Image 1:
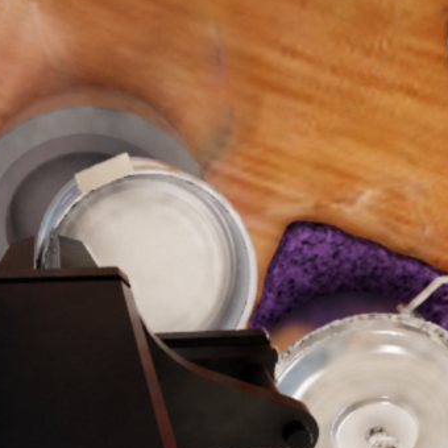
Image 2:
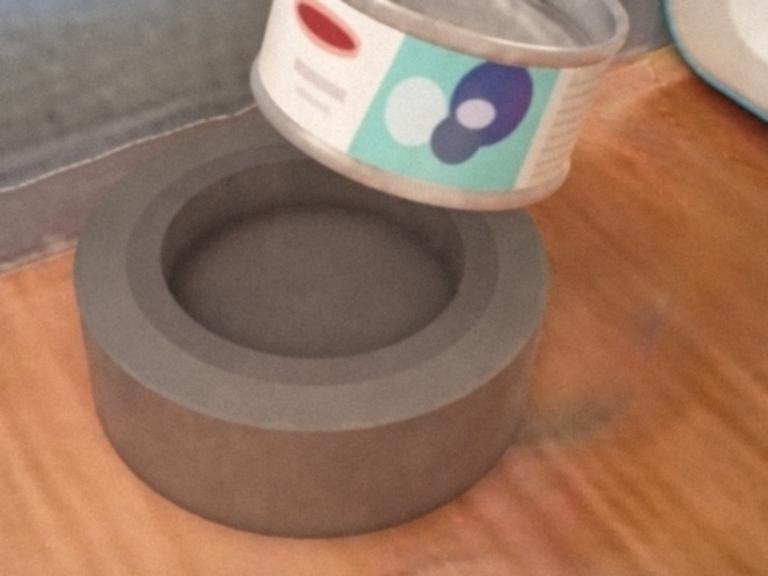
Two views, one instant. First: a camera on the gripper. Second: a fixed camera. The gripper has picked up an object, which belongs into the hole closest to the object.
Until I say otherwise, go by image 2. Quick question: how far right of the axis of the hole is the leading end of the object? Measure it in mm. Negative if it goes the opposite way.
19.1

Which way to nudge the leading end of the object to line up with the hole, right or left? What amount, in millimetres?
left, 19.1 mm

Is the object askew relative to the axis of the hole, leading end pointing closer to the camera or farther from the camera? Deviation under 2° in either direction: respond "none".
closer

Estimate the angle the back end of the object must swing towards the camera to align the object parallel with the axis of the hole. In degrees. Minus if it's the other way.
8

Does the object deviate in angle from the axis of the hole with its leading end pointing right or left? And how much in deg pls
left, 13°

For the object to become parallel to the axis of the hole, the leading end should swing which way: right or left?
right

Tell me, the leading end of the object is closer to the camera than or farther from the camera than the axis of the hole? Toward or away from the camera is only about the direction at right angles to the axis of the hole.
closer

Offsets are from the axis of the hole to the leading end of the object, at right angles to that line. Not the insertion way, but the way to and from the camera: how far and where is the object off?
2.4 mm too close to the camera
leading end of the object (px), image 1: (131, 251)
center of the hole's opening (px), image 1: (86, 229)
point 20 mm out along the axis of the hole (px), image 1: (85, 252)
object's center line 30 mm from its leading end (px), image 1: (147, 276)
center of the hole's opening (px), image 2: (314, 249)
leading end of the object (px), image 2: (410, 119)
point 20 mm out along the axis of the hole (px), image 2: (315, 177)
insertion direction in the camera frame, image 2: [-0.05, 0.74, 0.67]
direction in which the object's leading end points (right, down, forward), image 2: [-0.28, 0.79, 0.55]
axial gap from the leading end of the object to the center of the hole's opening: 37.6 mm
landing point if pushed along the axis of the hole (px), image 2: (399, 260)
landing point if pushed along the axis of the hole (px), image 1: (127, 206)
